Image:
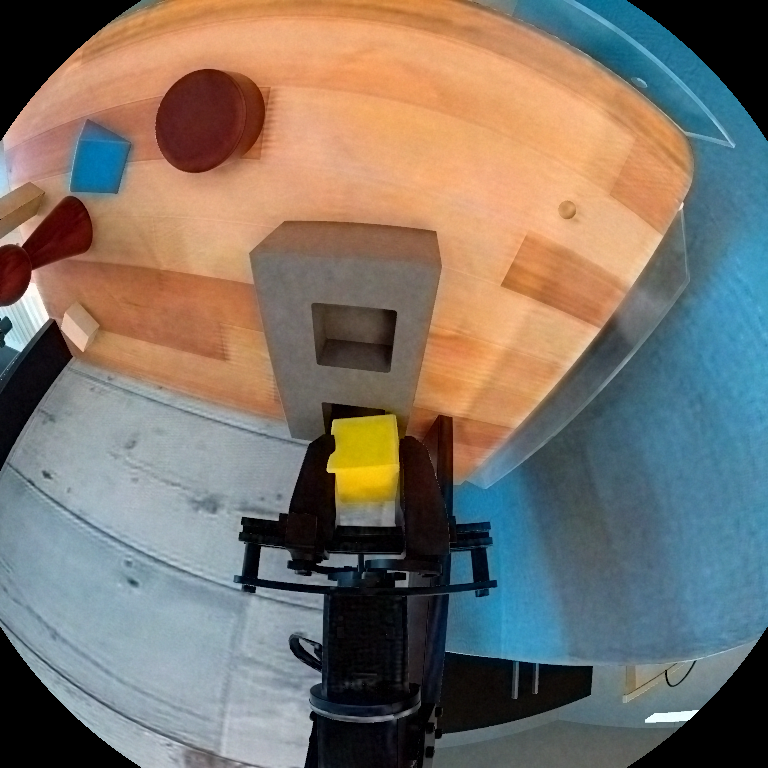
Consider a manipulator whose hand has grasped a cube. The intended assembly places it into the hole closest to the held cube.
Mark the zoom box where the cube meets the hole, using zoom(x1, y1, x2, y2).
zoom(270, 330, 460, 520)
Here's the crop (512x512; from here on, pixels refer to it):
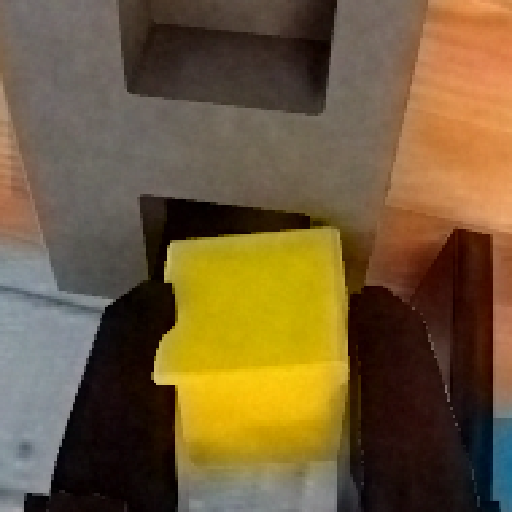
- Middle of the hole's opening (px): (224, 255)
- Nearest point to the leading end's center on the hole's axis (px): (219, 280)
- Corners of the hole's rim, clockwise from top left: (137, 193), (311, 214), (300, 308), (150, 289)

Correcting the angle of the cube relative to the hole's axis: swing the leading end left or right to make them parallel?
Right

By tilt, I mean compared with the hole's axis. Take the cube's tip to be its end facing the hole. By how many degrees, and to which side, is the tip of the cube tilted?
5.3° to the left
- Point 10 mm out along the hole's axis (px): (215, 301)

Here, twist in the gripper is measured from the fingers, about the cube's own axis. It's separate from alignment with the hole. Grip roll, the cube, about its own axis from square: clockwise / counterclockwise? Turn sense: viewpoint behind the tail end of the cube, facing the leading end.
Counterclockwise
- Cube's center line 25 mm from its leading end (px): (262, 407)

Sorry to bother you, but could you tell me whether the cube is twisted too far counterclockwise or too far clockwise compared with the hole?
Counterclockwise

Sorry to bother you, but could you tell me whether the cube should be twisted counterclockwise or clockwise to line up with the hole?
Clockwise

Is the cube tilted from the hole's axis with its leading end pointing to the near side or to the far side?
Far side

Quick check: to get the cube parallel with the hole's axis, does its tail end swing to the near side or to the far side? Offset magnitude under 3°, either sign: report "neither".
Far side
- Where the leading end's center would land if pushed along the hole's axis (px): (268, 261)
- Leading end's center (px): (264, 286)
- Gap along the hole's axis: 5.5 mm
